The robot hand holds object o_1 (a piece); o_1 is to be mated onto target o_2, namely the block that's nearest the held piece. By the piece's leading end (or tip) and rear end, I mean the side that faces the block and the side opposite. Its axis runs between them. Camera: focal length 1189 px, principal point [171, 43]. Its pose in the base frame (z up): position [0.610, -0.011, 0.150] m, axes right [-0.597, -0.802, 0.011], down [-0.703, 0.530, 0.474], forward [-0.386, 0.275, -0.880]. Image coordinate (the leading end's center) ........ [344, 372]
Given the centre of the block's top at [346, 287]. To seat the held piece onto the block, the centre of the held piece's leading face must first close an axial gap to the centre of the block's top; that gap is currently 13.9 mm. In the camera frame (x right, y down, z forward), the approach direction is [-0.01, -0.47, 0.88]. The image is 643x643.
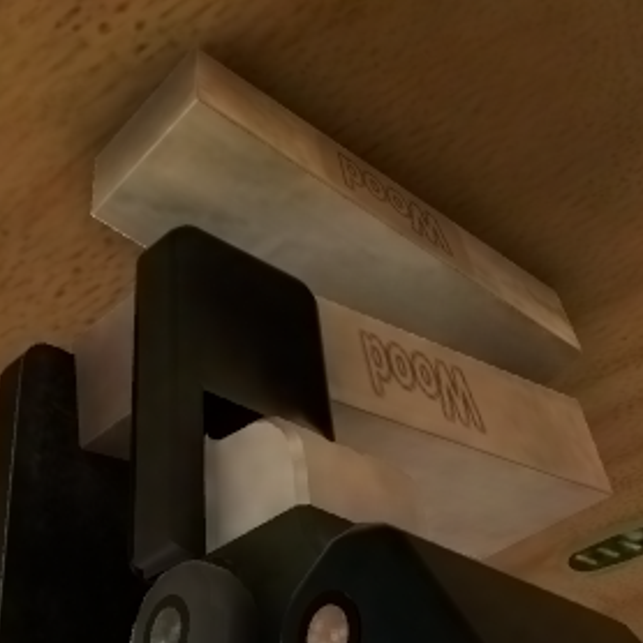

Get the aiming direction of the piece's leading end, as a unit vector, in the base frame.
[0.29, -0.10, -0.95]

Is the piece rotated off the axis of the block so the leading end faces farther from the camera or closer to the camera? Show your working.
Leading end at [344, 372]
10 mm back along its center line: [360, 441]
If it were straight, that would be at [355, 428]
The difference has a component of 16.9 px farther from the camera
At about 5.55 px/mm, that's 16.9 / 5.55 = 3.0 mm
Its rear end leans asin(3.0 / 10) = 17° that way, so its leading end points closer to the camera
Final answer: Closer

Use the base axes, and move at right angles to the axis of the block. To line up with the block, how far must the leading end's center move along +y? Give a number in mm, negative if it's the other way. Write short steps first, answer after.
Move right ≈ 2.7 mm, along [-0.41, -0.91, 0.00]
Move farther from the camera ≈ -2.6 mm, along [-0.91, 0.41, 0.00]
y: 2.7 × -0.91 + -2.6 × 0.41 = -3.5 mm
Final answer: -3.5

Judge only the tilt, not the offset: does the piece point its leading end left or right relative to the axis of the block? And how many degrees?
Left, 2°

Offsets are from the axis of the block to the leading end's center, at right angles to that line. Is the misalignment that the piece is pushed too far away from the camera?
Yes

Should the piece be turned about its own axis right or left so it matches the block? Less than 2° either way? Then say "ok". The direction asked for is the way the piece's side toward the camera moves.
ok

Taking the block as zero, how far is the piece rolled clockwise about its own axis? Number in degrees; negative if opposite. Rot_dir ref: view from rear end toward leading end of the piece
1

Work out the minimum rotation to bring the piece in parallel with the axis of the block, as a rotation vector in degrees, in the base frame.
[6, 17, 0]

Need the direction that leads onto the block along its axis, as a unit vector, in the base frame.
[0.00, 0.00, -1.00]

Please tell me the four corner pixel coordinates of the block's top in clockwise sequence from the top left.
[196, 93], [588, 353], [471, 449], [85, 216]

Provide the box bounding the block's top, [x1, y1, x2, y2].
[85, 93, 588, 449]

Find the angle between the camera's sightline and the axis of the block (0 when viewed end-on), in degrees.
41°

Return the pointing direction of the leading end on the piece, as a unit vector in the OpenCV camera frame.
[-0.11, -0.71, 0.70]

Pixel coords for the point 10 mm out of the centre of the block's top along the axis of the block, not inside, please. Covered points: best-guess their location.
[357, 335]

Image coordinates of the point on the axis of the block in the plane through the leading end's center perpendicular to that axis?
[361, 354]

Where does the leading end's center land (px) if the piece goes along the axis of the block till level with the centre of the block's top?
[331, 304]

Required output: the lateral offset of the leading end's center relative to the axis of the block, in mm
3.8 mm
